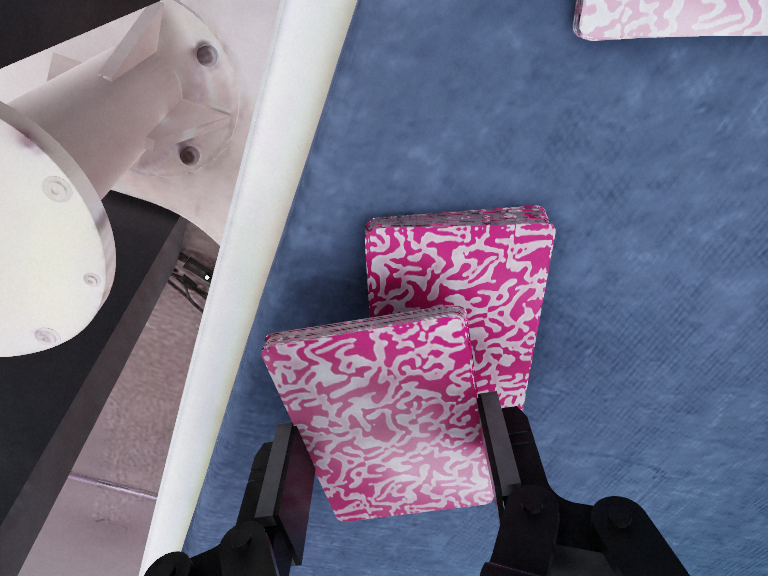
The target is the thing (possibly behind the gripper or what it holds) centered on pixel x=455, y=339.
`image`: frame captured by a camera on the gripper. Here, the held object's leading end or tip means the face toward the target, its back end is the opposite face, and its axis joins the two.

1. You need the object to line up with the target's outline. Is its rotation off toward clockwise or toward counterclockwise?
It's off toward counterclockwise.

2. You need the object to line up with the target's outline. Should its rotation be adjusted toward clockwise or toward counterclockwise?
It should be adjusted toward clockwise.

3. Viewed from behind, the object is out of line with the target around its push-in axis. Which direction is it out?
Counterclockwise

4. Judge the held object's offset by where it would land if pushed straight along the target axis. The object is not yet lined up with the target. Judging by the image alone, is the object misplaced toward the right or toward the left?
Toward the left

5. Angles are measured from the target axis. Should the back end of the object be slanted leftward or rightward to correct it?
It should be slanted rightward.

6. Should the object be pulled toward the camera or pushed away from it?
pulled

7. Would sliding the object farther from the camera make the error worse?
Yes
